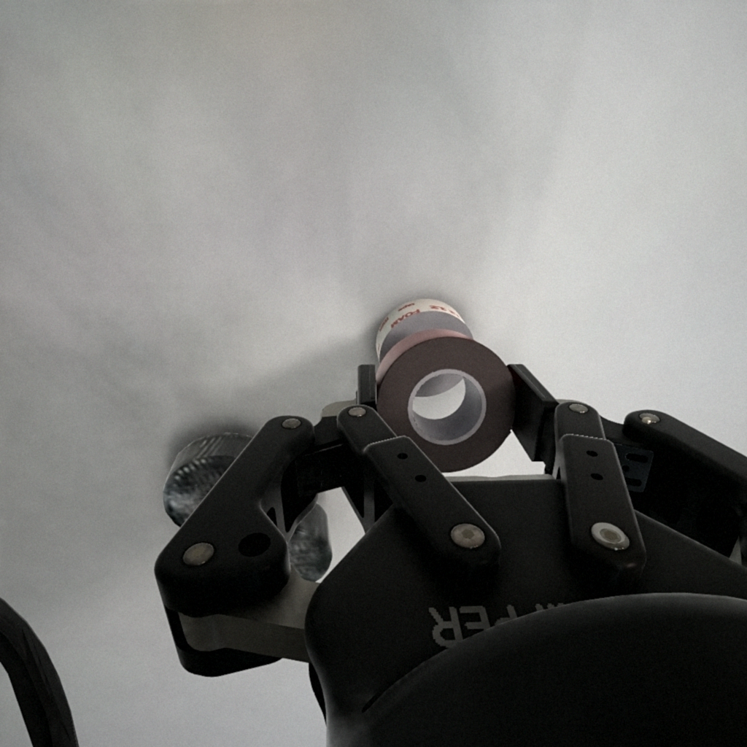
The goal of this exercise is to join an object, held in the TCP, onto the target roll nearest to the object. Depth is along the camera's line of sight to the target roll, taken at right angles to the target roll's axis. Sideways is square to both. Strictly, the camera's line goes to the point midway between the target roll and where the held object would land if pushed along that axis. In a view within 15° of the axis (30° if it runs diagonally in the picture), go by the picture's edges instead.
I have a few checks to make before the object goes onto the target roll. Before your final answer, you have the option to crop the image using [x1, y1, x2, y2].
[330, 200, 580, 450]
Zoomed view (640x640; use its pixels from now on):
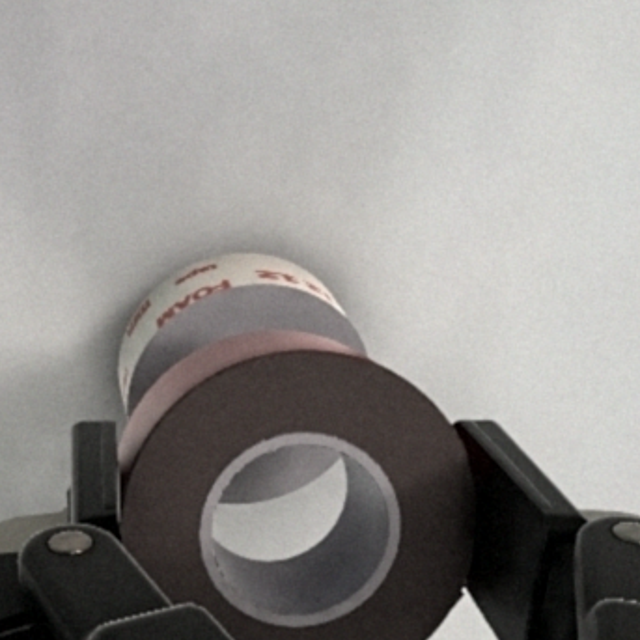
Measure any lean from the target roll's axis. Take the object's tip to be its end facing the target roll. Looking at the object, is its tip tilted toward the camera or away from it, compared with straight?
away
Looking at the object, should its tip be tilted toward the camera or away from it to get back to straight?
toward
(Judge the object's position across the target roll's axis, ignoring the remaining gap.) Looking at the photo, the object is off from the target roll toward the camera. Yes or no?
No
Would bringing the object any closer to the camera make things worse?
No
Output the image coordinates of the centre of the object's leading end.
(272, 488)
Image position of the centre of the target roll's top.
(249, 400)
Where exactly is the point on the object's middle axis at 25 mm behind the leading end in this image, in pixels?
(301, 531)
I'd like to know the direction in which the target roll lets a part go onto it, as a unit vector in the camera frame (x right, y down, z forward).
[-0.09, -0.49, 0.86]
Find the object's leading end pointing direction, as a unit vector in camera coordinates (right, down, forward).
[-0.03, -0.21, 0.98]
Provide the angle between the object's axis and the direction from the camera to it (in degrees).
17°
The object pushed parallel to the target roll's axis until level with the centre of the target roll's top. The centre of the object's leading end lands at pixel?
(242, 416)
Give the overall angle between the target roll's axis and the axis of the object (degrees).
18°
